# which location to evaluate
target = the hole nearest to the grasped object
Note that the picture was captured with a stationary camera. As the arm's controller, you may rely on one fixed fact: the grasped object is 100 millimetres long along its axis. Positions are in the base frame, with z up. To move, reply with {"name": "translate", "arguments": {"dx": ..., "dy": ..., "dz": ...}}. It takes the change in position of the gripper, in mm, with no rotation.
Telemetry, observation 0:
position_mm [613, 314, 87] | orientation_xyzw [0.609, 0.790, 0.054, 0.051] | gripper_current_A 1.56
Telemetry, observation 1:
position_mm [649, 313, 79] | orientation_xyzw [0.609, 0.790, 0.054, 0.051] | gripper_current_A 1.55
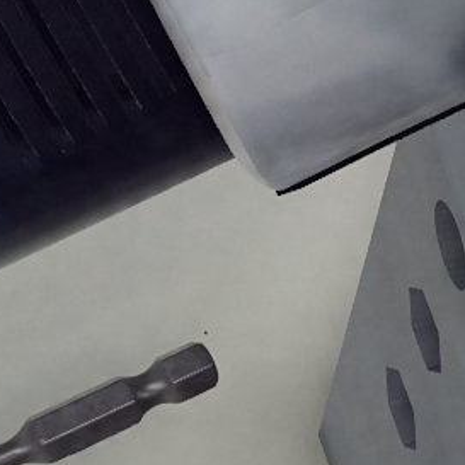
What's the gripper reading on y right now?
313
